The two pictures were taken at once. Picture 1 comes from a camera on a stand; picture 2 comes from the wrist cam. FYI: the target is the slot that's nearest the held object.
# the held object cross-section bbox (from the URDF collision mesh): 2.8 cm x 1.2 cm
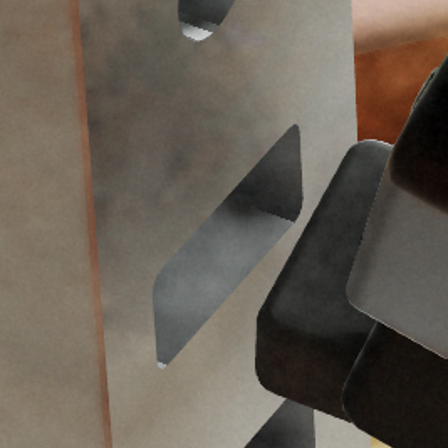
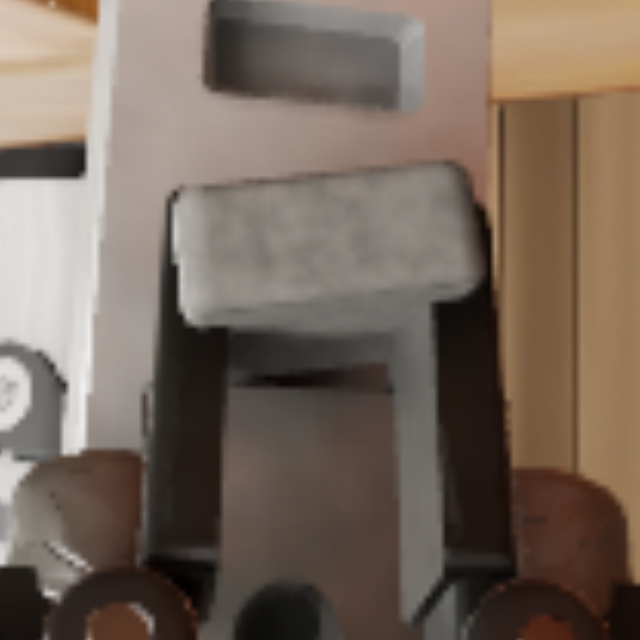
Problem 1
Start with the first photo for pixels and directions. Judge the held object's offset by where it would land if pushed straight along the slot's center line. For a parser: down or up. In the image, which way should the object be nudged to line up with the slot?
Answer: down
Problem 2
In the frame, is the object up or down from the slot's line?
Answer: It's up from the line in the frame.
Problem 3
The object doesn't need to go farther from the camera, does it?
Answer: No, it doesn't.
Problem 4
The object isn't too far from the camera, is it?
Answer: Yes, it is.
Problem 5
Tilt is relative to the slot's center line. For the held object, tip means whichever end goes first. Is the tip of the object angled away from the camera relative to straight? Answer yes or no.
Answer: no
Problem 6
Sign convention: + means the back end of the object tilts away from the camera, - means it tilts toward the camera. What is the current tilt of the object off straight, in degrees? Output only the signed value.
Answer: +11
